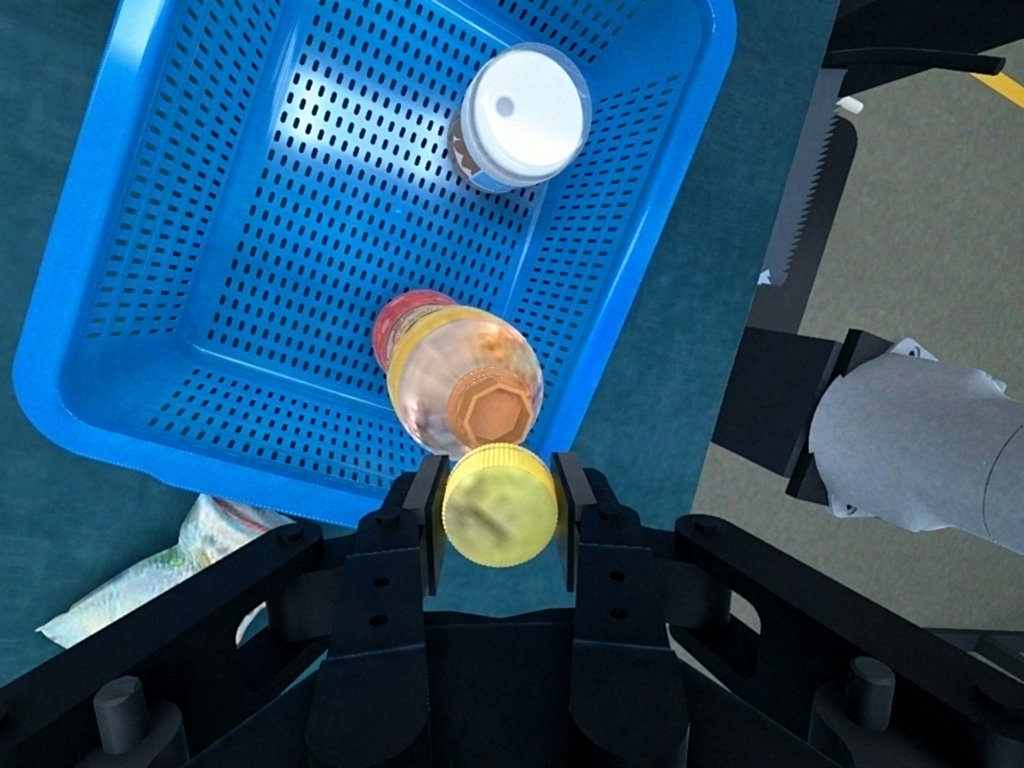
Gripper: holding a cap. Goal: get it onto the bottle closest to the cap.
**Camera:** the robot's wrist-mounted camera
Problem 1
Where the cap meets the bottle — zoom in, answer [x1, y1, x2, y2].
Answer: [350, 350, 600, 600]
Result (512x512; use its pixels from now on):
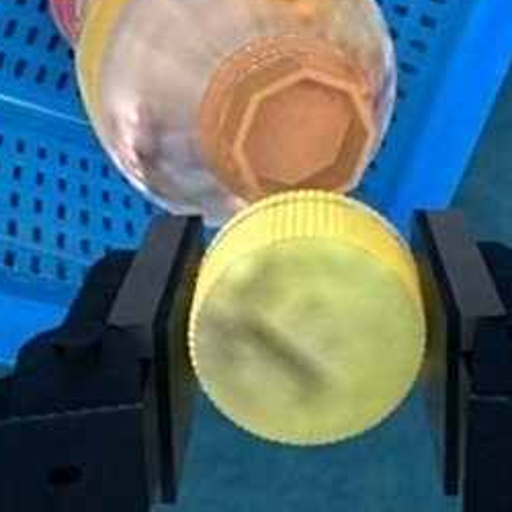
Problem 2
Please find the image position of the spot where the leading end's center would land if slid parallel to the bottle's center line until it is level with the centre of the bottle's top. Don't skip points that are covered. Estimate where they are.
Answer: (249, 208)
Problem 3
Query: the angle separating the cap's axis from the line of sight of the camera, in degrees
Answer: 25 degrees
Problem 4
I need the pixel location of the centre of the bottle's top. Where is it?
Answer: (305, 141)
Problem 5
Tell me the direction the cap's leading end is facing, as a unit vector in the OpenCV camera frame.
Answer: [-0.03, -0.23, 0.97]
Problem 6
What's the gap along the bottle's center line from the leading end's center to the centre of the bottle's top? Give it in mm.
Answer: 35.9 mm
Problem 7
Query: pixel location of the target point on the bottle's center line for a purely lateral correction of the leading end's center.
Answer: (377, 213)
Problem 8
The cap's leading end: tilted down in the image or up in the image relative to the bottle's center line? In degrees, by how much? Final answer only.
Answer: 0 degrees
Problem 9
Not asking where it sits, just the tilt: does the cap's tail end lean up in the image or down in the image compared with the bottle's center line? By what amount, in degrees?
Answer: 0 degrees
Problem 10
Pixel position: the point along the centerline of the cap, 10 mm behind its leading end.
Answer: (309, 329)
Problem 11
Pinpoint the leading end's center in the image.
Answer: (308, 295)
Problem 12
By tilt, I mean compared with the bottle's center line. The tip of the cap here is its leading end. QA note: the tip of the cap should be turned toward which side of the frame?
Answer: Left
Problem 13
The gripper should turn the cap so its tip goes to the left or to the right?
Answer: So the tip goes to the left.
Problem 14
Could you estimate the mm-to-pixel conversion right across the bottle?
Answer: 5.8
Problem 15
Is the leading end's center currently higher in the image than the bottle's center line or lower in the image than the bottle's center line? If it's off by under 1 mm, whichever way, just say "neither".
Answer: lower
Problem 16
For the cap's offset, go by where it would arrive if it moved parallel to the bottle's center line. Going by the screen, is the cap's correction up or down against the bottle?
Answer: The correction is up on the screen.
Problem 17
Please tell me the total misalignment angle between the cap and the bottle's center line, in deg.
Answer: 15 degrees
